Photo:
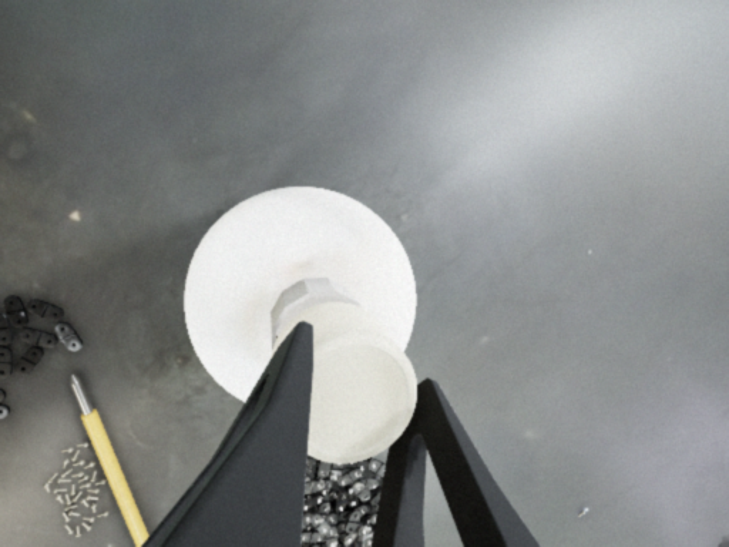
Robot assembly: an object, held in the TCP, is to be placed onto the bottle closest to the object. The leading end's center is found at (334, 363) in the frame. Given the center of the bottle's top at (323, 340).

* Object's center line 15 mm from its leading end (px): (343, 384)
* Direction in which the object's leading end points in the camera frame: [-0.25, -0.18, 0.95]
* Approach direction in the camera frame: [-0.23, -0.20, 0.95]
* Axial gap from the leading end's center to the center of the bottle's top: 2.2 mm
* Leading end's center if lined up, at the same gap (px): (324, 343)
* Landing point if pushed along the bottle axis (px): (333, 360)
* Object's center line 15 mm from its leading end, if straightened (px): (342, 385)
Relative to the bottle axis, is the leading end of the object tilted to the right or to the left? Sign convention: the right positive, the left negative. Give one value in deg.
-1
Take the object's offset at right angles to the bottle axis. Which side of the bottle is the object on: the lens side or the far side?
the far side
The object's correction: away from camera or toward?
Toward the camera.
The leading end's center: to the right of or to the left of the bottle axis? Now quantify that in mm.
Right, 0.7 mm
